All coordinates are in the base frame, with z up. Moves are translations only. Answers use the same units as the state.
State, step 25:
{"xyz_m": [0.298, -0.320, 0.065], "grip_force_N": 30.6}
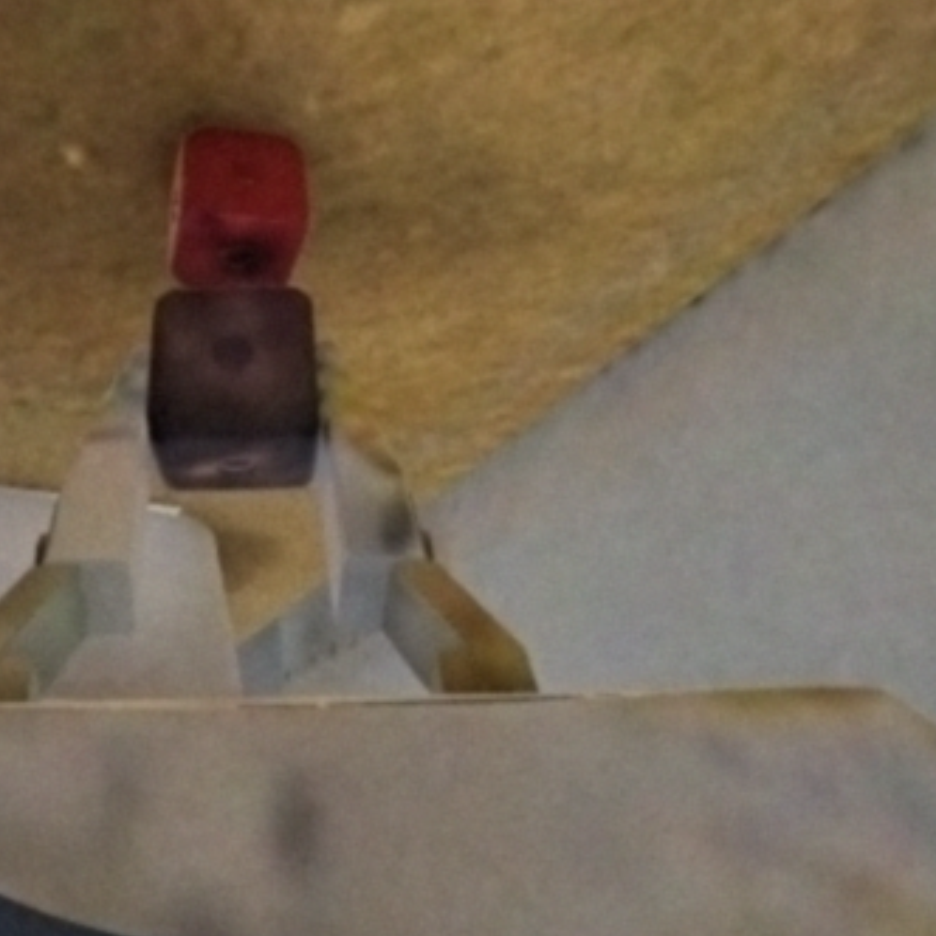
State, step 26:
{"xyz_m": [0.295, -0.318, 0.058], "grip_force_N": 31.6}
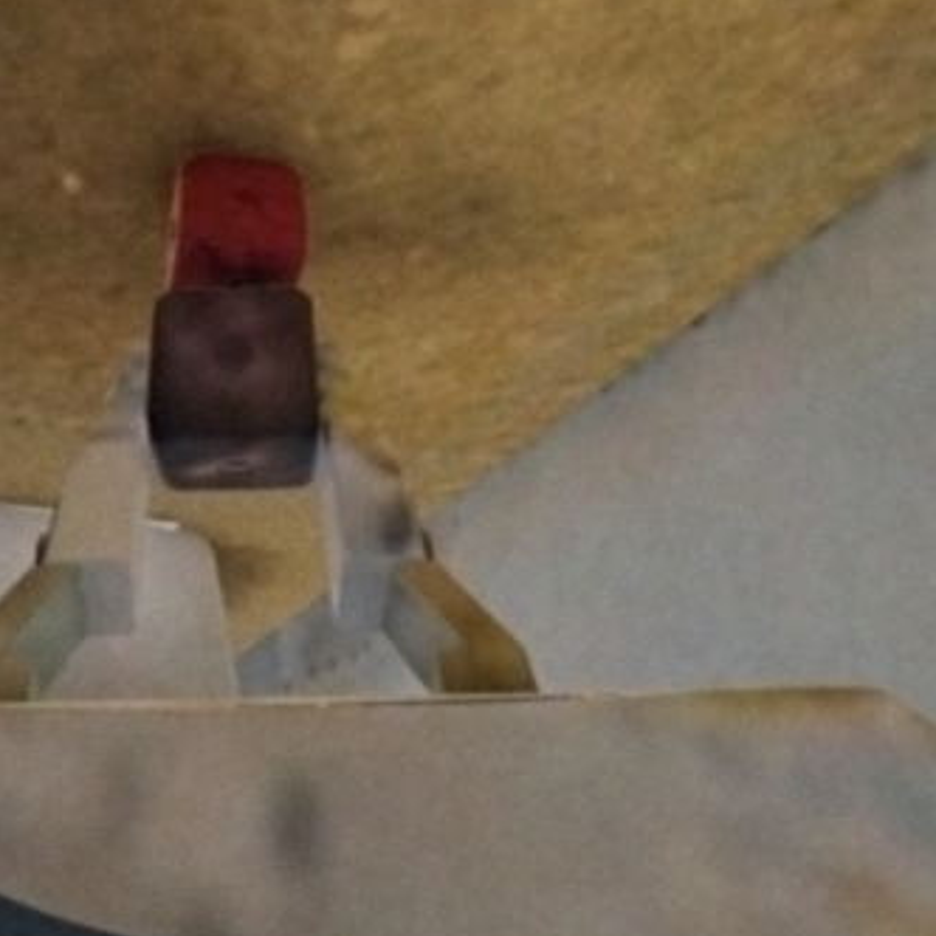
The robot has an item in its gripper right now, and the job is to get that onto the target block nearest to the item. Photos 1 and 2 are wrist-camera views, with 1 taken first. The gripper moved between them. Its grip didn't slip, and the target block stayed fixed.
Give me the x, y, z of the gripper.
[0.295, -0.318, 0.058]
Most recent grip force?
31.6 N
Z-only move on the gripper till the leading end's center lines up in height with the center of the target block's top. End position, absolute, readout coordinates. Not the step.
[0.295, -0.318, 0.043]
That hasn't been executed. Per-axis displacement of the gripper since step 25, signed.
[-0.003, 0.002, -0.007]
